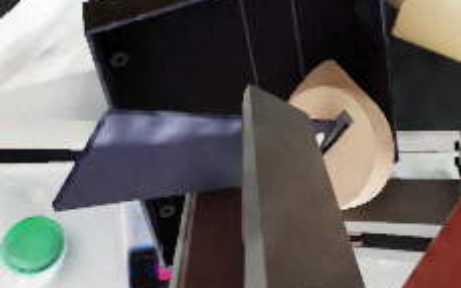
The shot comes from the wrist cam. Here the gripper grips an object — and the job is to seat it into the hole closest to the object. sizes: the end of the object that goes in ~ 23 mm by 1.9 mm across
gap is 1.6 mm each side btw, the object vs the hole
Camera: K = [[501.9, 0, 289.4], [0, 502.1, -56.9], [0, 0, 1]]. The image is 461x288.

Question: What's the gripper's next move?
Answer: Twist the object 12.1° clockwise, as seen from its rear end. Then slide it straight in.
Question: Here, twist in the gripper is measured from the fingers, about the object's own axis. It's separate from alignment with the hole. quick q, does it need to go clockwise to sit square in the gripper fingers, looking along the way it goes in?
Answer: yes
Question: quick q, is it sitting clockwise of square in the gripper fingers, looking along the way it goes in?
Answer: no
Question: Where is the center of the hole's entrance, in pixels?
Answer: x=321, y=146
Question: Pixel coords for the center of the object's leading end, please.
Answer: x=321, y=147
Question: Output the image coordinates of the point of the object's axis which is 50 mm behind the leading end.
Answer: x=242, y=152
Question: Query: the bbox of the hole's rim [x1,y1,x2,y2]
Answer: [295, 115, 348, 176]
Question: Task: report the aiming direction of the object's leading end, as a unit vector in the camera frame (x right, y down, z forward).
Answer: [0.51, 0.30, 0.80]
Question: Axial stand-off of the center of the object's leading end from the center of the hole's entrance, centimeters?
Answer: 0.0 cm
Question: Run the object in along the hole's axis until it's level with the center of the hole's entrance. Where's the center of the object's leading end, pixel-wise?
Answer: x=321, y=147
